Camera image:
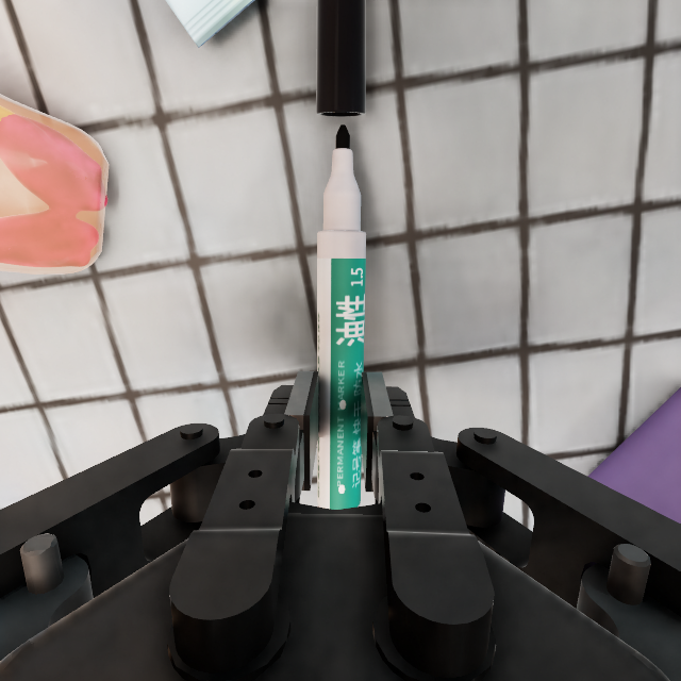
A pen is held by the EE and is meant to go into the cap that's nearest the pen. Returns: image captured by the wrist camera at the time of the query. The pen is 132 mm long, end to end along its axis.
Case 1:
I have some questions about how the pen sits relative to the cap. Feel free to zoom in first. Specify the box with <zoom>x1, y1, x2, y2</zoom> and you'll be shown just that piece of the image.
<zoom>240, 50, 400, 210</zoom>
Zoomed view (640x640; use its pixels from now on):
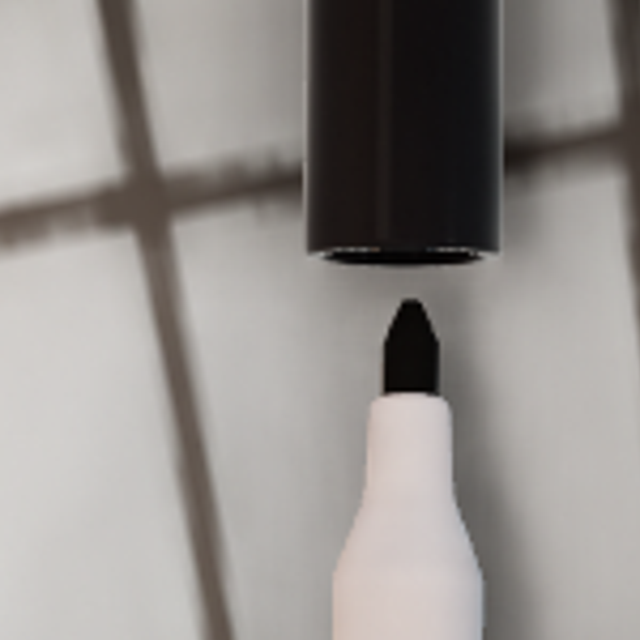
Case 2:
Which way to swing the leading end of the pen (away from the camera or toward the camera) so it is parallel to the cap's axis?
toward
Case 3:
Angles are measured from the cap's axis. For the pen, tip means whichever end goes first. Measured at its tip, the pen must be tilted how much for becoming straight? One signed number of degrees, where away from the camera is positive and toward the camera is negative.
-10°
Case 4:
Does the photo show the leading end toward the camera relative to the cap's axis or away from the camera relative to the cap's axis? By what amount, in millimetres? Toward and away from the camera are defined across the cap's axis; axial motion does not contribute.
Can't tell exactly from this view: somewhere between 11.0 mm toward and 2.0 mm away. A closer look or another angle would help.
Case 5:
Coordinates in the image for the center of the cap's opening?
(403, 258)
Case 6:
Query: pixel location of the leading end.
(411, 302)
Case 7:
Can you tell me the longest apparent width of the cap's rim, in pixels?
156 px
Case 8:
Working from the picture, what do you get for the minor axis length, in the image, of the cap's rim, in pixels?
17 px
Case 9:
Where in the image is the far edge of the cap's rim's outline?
(403, 266)
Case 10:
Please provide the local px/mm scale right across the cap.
13.2
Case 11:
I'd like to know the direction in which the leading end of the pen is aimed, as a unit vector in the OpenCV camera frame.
[0.01, -0.99, -0.17]
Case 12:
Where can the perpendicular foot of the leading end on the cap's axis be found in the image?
(403, 305)
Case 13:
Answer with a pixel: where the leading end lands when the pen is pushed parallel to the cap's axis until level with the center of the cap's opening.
(411, 254)
